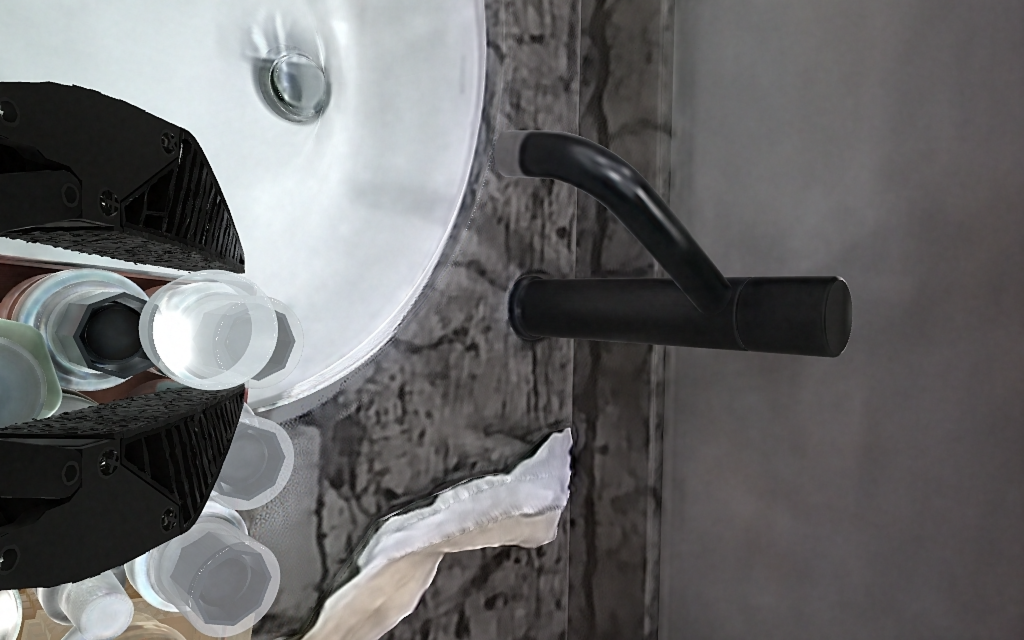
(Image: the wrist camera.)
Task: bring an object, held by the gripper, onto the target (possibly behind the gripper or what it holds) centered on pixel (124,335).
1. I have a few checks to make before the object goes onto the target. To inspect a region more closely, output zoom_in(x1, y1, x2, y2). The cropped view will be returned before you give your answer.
zoom_in(0, 160, 320, 480)
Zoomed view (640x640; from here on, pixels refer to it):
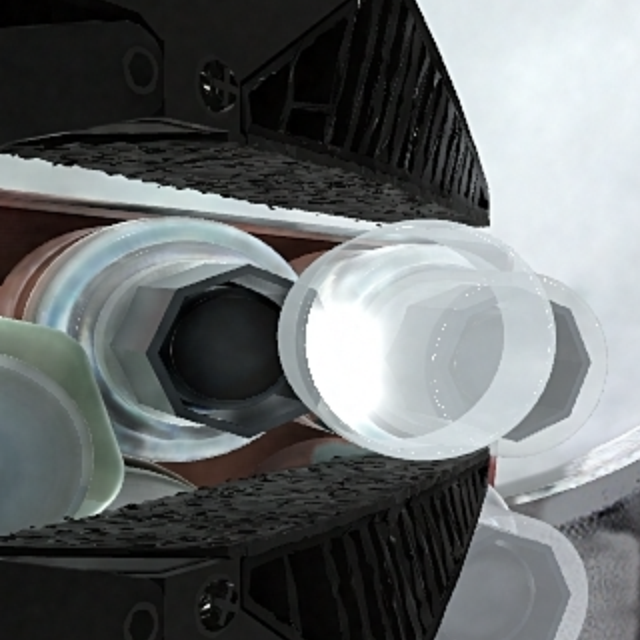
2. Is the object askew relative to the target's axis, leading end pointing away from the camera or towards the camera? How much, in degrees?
away, 12.1°
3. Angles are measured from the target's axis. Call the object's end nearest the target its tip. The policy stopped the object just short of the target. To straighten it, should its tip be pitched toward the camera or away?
Its tip should be pitched toward the camera.
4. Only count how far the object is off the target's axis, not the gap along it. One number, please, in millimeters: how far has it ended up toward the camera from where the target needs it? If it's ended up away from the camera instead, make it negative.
-16.2 mm
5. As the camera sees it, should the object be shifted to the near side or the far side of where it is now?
the near side
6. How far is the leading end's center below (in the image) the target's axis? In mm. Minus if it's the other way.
-5.6
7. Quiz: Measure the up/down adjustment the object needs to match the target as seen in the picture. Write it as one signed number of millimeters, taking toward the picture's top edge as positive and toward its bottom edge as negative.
-5.6 mm
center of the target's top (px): (248, 351)
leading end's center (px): (395, 336)
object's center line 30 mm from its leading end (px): (425, 339)
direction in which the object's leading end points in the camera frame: [-0.54, 0.00, 0.84]
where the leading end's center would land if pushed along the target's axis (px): (369, 333)
